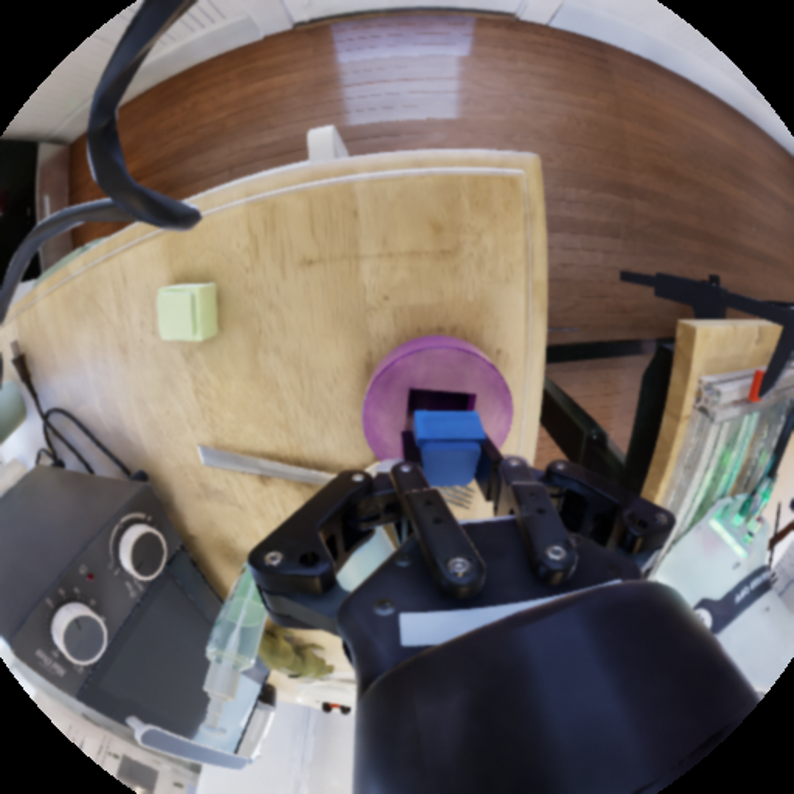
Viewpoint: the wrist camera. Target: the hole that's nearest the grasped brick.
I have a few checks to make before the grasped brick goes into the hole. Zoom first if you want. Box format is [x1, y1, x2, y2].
[360, 330, 520, 490]
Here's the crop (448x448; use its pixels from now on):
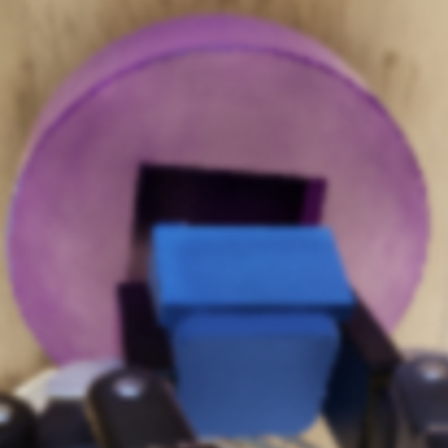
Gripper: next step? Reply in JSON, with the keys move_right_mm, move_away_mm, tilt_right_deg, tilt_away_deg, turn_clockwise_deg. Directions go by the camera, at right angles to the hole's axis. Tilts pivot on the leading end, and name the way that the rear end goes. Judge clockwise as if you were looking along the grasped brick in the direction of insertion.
{"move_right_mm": -0.2, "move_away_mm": -2.3, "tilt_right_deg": 1, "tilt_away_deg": -14, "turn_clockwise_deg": 2}
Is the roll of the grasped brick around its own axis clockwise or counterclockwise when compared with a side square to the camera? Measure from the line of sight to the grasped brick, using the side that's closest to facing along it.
clockwise
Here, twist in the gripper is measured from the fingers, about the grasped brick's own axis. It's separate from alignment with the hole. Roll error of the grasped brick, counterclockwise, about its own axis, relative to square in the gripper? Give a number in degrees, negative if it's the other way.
-2
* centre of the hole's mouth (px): [222, 256]
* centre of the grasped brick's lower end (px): [231, 291]
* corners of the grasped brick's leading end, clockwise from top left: [152, 224], [331, 225], [298, 348], [139, 350]
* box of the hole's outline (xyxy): [122, 162, 328, 338]
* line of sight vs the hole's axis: 29 deg
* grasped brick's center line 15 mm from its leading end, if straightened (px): [241, 336]
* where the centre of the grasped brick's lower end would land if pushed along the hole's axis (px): [225, 265]
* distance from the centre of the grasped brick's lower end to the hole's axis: 2.3 mm
